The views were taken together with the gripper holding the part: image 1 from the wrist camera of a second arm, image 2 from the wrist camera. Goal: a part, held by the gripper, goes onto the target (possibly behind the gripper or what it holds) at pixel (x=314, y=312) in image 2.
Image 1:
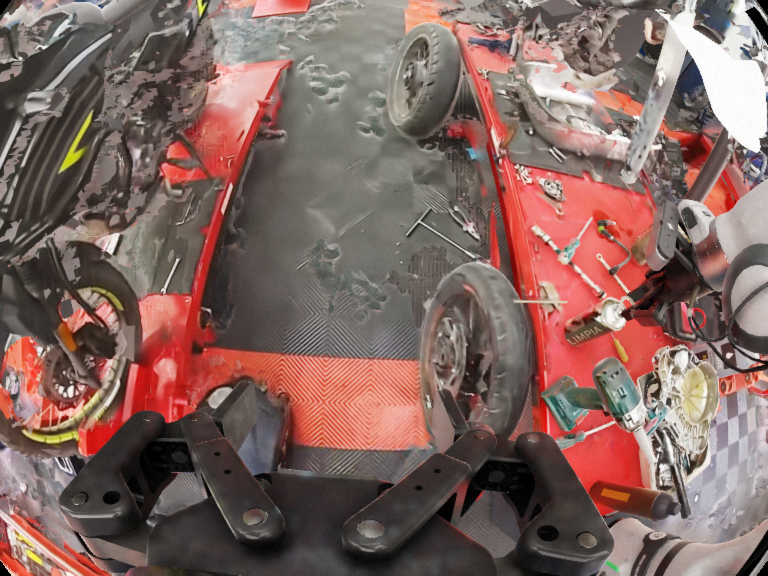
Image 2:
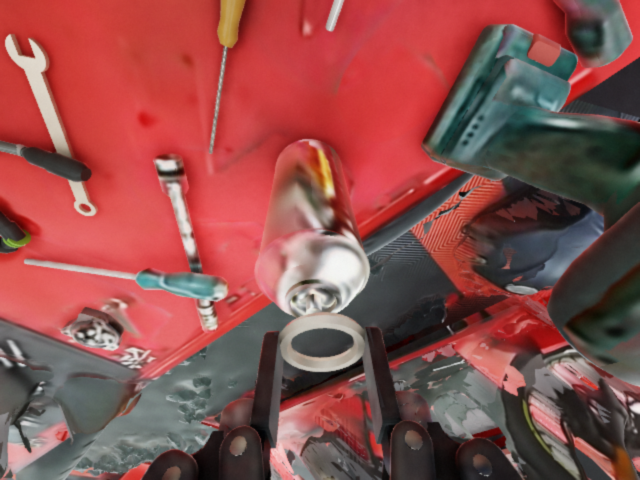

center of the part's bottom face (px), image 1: (627, 307)
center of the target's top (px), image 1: (622, 308)
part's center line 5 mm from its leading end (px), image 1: (628, 306)
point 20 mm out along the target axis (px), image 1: (629, 305)
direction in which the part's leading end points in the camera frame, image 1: [-0.07, 0.36, 0.93]
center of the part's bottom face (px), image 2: (322, 338)
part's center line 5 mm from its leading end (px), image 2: (322, 348)
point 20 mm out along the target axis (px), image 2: (315, 349)
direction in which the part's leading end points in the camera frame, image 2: [-0.03, -0.60, 0.80]
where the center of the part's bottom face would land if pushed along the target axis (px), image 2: (320, 312)
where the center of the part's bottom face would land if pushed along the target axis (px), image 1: (621, 310)
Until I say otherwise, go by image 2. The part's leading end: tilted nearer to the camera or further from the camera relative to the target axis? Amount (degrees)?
further, 1°
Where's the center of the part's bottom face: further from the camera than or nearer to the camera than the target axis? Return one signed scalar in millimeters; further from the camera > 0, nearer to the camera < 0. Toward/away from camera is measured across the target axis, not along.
0.8
